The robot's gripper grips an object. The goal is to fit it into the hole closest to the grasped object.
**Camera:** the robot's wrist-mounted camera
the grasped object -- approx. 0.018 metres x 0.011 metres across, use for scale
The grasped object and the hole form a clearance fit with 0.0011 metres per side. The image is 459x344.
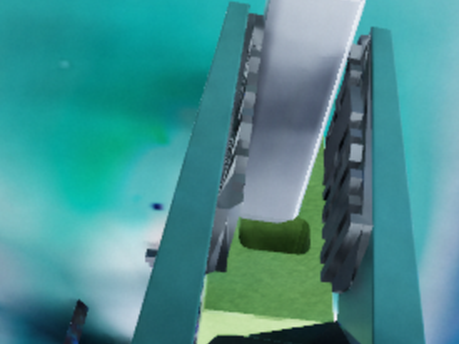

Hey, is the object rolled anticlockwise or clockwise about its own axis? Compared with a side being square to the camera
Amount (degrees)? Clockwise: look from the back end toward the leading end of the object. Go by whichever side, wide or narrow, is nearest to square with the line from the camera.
anticlockwise, 9 degrees
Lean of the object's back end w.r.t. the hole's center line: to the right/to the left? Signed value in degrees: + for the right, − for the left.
+2
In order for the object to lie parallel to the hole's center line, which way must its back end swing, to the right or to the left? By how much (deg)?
left, 2 degrees
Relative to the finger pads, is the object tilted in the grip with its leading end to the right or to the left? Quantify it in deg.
0 degrees
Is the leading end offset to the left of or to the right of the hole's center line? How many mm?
left, 5 mm
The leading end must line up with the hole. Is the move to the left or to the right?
right
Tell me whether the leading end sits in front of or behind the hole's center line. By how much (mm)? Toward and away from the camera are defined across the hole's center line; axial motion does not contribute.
in front, 11 mm
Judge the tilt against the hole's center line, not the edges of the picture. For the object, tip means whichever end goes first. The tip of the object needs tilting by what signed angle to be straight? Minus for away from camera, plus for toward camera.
+5°
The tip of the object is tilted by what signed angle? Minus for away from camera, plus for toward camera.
-5°
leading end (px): [261, 207]
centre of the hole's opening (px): [274, 232]
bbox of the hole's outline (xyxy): [237, 210, 310, 256]
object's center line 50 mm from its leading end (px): [298, 62]
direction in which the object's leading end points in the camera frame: [-0.17, 0.75, 0.63]
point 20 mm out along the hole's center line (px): [286, 183]
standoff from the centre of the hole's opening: 21 mm
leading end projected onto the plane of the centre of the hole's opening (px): [249, 261]
